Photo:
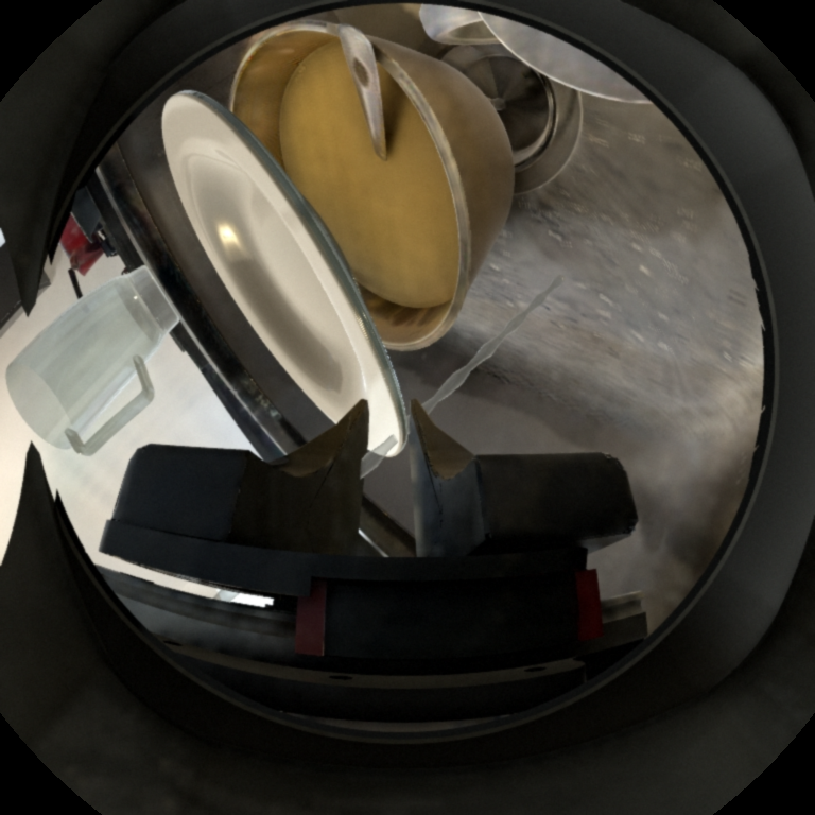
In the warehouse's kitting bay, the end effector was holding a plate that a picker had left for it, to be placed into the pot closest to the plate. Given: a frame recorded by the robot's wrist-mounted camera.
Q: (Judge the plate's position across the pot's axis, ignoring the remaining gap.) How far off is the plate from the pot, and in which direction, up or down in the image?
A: 27 mm down
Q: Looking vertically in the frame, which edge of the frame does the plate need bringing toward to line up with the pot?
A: The top edge
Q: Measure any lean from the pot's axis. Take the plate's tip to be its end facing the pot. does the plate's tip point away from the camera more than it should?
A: no
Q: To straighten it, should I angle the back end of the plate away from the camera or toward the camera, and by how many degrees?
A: Toward the camera, 3 degrees
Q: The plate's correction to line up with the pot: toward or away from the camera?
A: Toward
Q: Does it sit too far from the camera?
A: Yes.
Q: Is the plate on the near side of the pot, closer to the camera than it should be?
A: No
